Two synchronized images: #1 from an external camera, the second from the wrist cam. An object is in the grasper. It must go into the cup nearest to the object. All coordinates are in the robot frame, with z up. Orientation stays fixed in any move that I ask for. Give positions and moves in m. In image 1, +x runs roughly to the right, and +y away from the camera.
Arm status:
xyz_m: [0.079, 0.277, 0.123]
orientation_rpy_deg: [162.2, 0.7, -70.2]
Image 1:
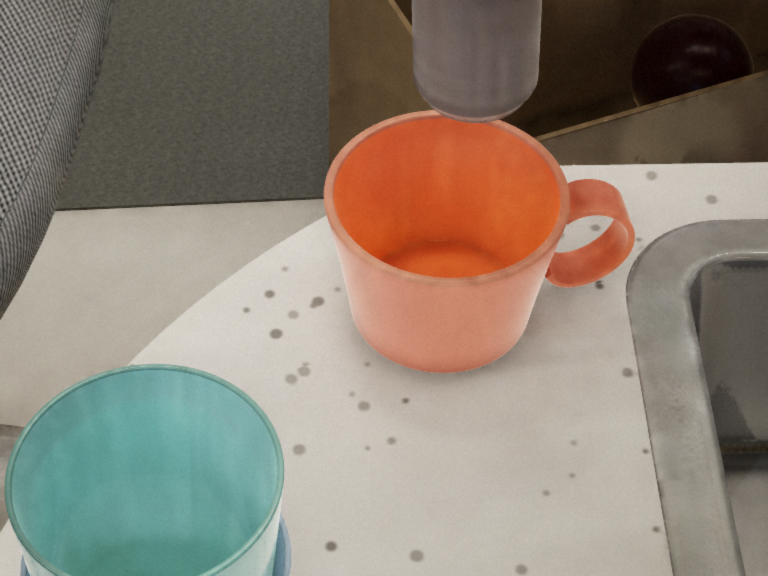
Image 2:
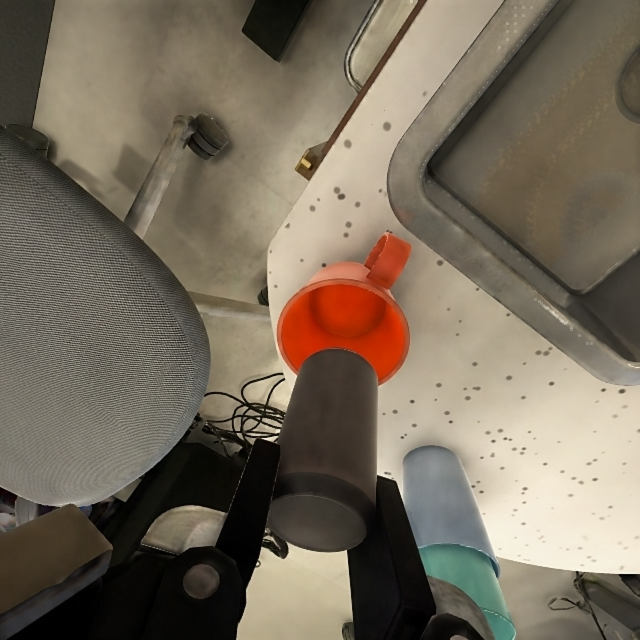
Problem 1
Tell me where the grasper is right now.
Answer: [0.079, 0.277, 0.123]
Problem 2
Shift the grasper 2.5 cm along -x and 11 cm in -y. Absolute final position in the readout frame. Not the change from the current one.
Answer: [0.054, 0.167, 0.123]
